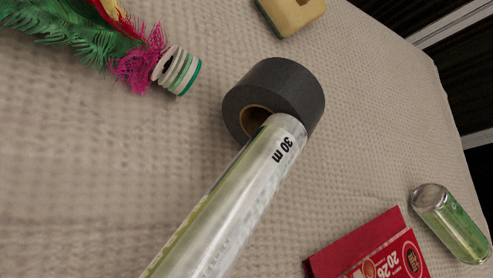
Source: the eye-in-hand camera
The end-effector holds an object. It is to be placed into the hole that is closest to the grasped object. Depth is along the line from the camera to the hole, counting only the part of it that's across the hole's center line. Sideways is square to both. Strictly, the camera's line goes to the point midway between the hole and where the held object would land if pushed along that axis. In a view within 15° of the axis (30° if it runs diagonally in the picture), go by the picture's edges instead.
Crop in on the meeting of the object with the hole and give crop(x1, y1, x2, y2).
crop(160, 58, 380, 278)
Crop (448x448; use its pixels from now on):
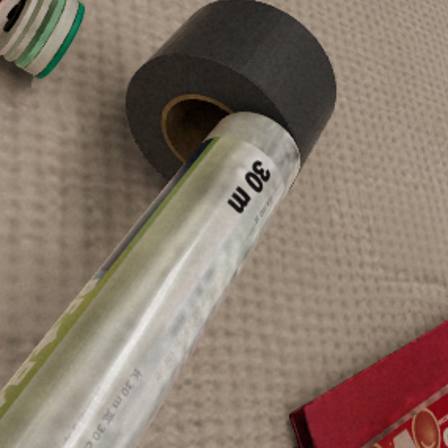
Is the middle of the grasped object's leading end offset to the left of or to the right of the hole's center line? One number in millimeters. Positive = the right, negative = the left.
19
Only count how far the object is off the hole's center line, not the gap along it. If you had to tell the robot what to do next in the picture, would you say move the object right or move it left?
I'd say move it left.
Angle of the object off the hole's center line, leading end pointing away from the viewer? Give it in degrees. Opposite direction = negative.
0
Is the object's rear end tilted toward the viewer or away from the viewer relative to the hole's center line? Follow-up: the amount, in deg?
0°
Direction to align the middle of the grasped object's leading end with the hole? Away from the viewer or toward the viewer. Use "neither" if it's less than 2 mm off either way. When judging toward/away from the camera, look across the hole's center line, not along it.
Away
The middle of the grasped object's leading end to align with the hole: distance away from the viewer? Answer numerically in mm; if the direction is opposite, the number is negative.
14
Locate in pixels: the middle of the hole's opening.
(206, 138)
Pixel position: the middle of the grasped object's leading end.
(257, 149)
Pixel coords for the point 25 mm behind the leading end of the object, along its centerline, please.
(230, 188)
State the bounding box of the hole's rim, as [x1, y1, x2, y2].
[165, 99, 249, 175]
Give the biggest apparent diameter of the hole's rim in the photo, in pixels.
94
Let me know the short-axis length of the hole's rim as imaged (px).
64
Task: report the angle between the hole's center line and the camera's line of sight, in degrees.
47
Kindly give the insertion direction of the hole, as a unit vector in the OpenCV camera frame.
[0.47, -0.61, 0.63]
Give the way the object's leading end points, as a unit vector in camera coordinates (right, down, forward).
[0.49, -0.60, 0.64]
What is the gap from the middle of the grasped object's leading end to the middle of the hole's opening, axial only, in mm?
2
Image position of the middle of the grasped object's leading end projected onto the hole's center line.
(204, 140)
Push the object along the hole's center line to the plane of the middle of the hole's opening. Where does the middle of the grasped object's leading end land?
(258, 146)
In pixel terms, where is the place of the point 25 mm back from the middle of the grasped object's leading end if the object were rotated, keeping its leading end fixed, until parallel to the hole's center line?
(230, 189)
